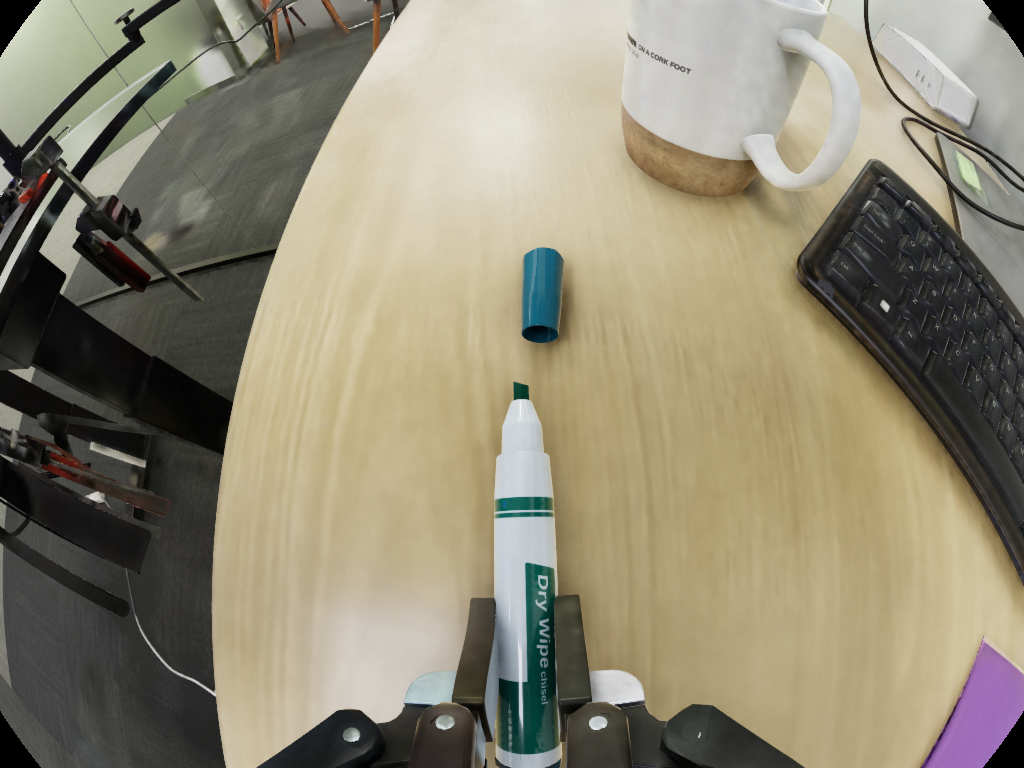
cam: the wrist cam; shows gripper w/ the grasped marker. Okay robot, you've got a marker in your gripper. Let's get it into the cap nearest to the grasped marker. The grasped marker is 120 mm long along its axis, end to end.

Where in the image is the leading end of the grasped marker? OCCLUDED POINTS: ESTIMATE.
(519, 380)
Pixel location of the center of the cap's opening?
(539, 334)
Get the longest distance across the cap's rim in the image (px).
35 px
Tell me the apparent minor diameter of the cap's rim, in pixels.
17 px
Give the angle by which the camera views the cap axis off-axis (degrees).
61°
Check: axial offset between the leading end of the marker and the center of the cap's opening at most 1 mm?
No
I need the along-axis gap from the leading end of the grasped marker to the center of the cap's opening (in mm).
25.3 mm
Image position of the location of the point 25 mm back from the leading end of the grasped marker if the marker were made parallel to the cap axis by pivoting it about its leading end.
(513, 458)
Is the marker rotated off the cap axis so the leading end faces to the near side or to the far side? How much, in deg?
Near side, 1°
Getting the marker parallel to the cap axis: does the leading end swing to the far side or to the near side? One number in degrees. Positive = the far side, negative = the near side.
1
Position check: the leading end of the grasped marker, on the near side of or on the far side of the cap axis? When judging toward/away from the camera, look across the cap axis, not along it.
Near side
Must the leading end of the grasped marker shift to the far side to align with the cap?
Yes
